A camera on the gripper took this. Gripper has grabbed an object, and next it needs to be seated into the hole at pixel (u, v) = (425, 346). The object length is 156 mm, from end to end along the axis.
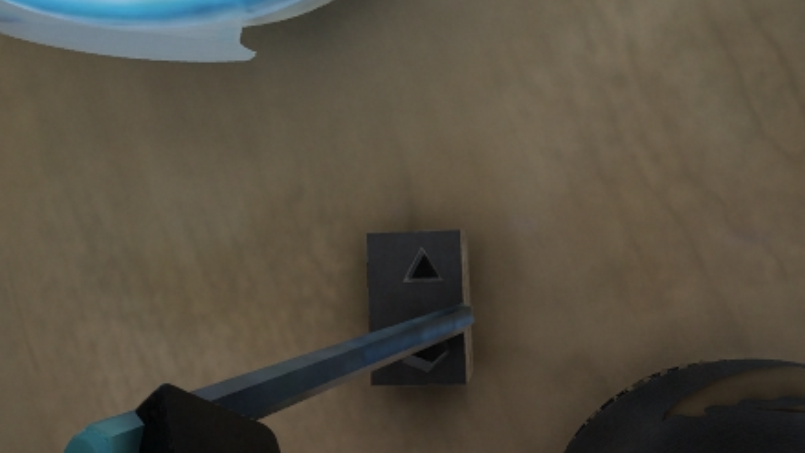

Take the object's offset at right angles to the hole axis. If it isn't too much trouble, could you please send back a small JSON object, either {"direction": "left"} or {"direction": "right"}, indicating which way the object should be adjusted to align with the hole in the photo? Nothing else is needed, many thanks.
{"direction": "left"}
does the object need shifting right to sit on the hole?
no
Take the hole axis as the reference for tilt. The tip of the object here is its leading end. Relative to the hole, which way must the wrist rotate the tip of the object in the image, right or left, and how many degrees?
Left, 13 degrees
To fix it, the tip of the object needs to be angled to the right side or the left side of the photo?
It needs to be angled to the left side.
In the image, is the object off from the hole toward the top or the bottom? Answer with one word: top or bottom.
top
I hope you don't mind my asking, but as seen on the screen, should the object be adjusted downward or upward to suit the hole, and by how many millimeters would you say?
Downward, 7.3 mm
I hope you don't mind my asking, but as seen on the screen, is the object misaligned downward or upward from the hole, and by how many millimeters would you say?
Upward, 7.3 mm
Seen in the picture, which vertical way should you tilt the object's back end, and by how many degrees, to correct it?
Up, 2°
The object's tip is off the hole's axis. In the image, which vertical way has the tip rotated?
Up
